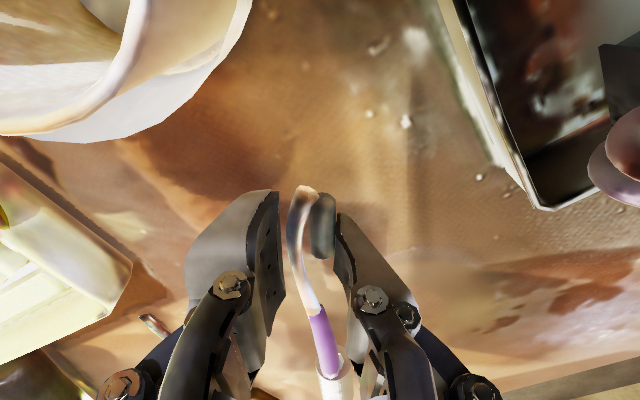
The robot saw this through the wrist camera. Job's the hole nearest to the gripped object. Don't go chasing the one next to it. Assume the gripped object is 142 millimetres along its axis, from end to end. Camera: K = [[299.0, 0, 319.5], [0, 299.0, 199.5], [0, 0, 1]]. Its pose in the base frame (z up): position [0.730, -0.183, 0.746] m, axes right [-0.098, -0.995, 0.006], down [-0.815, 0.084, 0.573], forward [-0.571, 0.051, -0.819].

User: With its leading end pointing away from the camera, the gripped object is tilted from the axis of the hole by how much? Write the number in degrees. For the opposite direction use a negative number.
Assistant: -1
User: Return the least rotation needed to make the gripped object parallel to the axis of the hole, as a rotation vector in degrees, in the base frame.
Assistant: [0, -1, 0]
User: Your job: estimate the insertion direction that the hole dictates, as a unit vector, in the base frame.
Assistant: [-1.00, 0.00, 0.00]
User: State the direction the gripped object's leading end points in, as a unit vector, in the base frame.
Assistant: [-1.00, -0.01, 0.01]
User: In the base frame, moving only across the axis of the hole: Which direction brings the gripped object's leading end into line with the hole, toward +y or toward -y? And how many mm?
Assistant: -y, 2 mm
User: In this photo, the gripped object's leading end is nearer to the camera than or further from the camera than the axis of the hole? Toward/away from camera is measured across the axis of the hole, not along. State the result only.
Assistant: Nearer
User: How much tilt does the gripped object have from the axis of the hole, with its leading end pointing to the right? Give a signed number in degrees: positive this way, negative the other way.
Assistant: 0
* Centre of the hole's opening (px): (333, 361)
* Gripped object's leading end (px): (330, 368)
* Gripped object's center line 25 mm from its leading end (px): (327, 348)
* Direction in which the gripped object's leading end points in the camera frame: [0.10, 0.82, 0.56]
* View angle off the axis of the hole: 27 degrees
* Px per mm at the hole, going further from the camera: 1.5
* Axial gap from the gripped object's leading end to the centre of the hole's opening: 1 mm
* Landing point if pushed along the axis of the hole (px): (330, 369)
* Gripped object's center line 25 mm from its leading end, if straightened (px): (327, 348)
